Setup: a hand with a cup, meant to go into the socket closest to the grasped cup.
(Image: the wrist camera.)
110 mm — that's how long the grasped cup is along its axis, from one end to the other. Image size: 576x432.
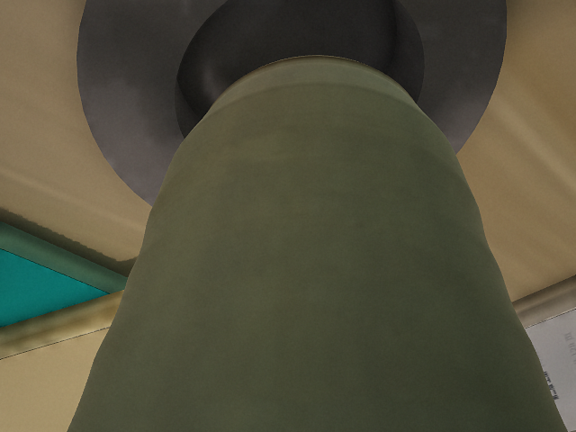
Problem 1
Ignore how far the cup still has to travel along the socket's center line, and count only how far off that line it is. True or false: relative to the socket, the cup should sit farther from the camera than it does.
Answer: False
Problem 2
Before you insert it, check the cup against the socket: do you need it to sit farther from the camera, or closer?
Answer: Closer
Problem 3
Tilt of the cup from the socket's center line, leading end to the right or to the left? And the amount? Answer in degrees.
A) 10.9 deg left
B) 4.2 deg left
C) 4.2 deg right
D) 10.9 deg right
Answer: D
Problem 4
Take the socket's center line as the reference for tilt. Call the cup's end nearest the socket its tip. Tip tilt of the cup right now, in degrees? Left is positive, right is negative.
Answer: -10.9°
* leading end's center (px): (310, 150)
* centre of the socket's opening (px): (302, 98)
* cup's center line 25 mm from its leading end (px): (310, 211)
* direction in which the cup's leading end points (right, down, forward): [0.03, -0.71, 0.71]
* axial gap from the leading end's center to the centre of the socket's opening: 15.8 mm
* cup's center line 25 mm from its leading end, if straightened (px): (330, 210)
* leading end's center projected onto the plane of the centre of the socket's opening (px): (300, 120)
